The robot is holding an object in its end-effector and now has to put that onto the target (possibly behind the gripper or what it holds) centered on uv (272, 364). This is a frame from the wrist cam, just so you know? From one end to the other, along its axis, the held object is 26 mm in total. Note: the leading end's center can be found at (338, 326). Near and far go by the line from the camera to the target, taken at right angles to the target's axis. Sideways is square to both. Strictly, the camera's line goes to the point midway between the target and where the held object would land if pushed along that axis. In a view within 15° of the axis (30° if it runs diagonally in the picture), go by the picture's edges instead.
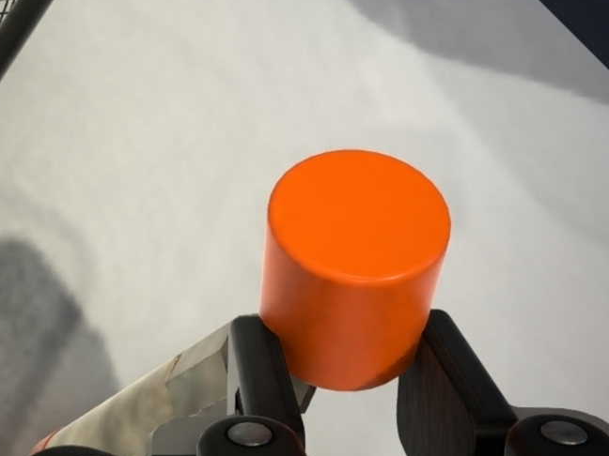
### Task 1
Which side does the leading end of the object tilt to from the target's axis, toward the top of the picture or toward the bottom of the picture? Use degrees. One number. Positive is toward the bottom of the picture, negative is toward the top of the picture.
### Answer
27
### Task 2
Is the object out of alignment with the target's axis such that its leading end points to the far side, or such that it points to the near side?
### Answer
Far side
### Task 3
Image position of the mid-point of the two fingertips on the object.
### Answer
(334, 365)
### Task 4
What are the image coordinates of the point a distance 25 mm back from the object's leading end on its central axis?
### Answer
(357, 217)
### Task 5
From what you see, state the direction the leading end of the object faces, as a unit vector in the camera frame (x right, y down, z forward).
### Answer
[0.03, 0.67, 0.74]
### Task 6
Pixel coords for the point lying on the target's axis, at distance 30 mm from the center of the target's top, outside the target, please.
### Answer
(377, 304)
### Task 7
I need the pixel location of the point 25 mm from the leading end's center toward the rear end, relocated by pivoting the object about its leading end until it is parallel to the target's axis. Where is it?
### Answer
(443, 266)
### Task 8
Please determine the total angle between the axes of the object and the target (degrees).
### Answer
30 degrees
